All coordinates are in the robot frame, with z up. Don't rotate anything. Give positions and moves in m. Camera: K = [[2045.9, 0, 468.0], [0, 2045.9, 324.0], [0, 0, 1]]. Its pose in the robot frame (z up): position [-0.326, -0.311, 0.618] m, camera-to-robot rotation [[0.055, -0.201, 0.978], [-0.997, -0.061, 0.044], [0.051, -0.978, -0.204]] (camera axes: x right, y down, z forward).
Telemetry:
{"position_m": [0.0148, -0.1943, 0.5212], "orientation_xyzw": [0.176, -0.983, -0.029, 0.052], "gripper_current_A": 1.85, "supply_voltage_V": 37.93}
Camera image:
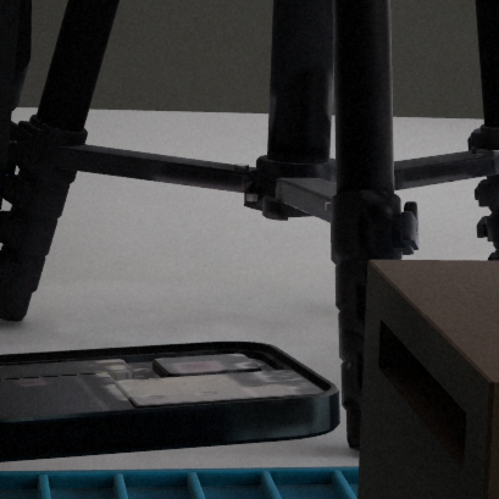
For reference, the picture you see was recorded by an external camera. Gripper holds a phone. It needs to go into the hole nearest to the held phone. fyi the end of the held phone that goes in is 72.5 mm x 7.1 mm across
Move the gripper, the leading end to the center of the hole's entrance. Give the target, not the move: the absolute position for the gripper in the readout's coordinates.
[0.0231, -0.2145, 0.5194]
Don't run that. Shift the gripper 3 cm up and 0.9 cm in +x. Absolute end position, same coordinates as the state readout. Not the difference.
[0.0238, -0.1943, 0.5512]
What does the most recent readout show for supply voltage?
37.93 V
